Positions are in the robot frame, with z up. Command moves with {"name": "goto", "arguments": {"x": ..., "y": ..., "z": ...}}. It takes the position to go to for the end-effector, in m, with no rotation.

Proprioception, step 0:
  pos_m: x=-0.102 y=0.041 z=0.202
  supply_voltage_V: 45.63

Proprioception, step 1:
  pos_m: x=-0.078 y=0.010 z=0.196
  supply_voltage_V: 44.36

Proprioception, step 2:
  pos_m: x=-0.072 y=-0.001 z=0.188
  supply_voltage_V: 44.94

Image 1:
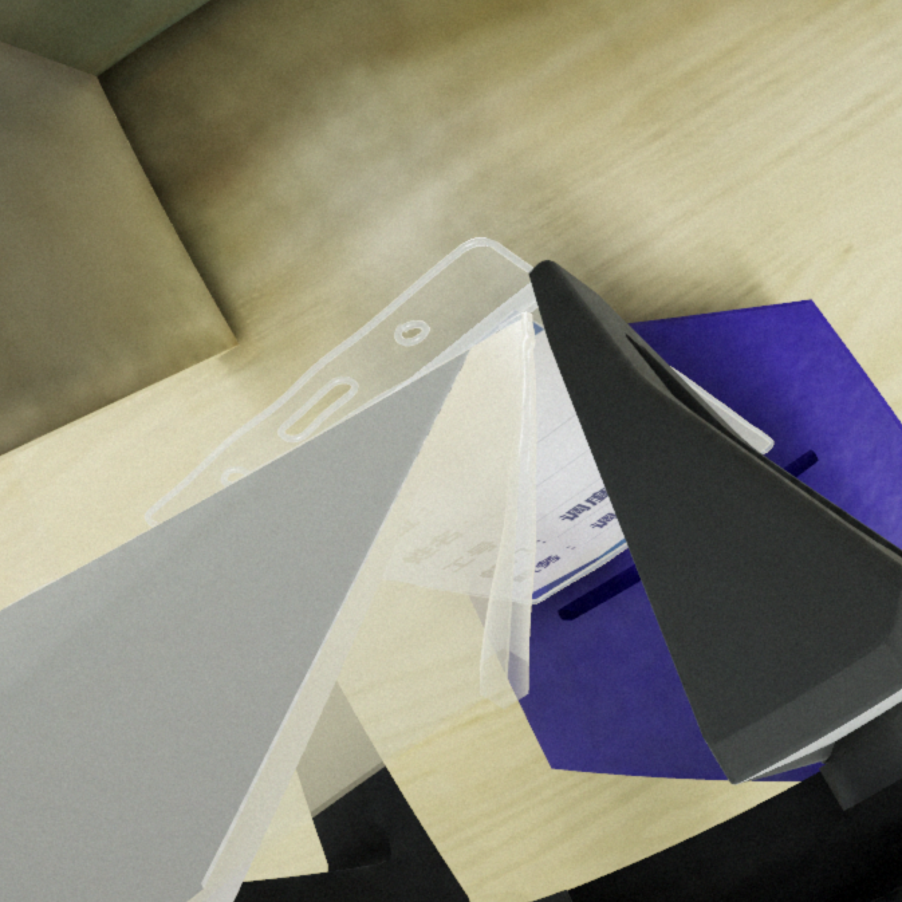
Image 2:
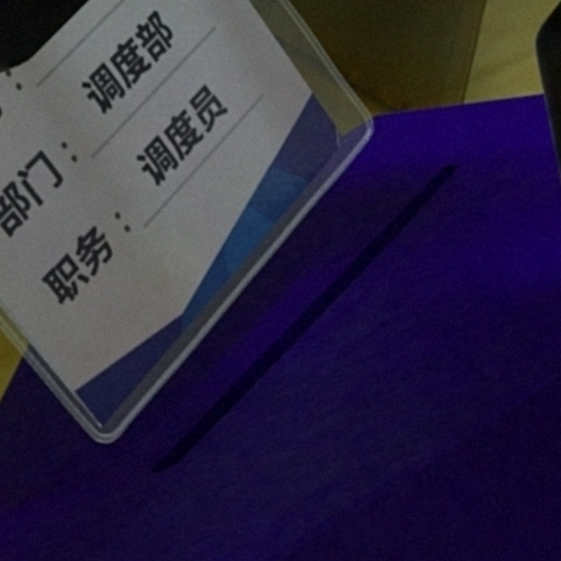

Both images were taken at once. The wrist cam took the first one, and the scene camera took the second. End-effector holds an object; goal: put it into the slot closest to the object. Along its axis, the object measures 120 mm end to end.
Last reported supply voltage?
44.94 V
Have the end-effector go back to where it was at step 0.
{"name": "goto", "arguments": {"x": -0.102, "y": 0.041, "z": 0.202}}
